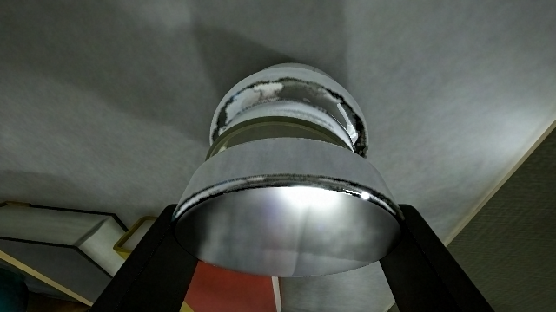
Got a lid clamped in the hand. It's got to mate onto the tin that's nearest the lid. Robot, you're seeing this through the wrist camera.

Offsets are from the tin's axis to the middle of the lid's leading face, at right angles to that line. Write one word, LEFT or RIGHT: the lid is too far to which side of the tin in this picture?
RIGHT

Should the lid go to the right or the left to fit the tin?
It should go to the left.

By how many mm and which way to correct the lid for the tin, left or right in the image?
3 mm left

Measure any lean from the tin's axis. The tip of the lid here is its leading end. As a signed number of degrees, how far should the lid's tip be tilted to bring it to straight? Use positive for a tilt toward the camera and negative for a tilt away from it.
-8.2°

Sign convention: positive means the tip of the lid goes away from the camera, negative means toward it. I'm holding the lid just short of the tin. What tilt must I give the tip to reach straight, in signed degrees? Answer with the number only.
8.2

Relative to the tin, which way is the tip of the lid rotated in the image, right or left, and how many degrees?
Left, 6.2 degrees

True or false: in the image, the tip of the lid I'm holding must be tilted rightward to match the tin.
True

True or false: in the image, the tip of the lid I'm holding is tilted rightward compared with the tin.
False
